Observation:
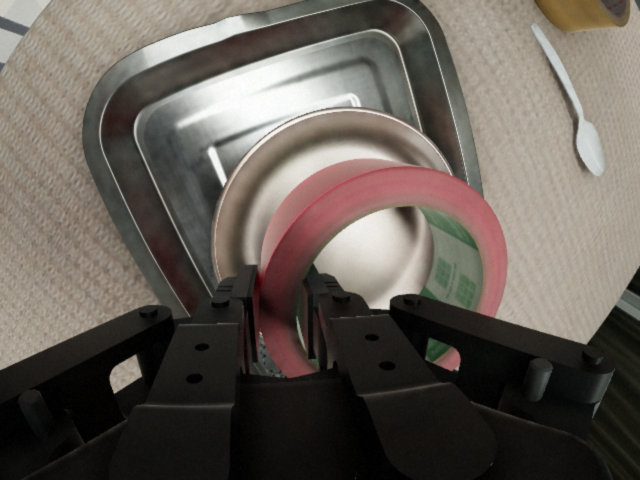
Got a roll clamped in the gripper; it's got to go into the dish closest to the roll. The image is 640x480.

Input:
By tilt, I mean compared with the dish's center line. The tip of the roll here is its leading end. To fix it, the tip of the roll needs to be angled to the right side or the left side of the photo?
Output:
It needs to be angled to the left side.

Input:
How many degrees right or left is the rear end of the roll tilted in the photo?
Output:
3.6° left.

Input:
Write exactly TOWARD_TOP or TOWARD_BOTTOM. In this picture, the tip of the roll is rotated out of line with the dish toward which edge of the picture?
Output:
TOWARD_BOTTOM

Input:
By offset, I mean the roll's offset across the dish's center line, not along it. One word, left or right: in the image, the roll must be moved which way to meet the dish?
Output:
left

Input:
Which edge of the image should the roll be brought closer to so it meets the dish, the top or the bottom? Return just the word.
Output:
top
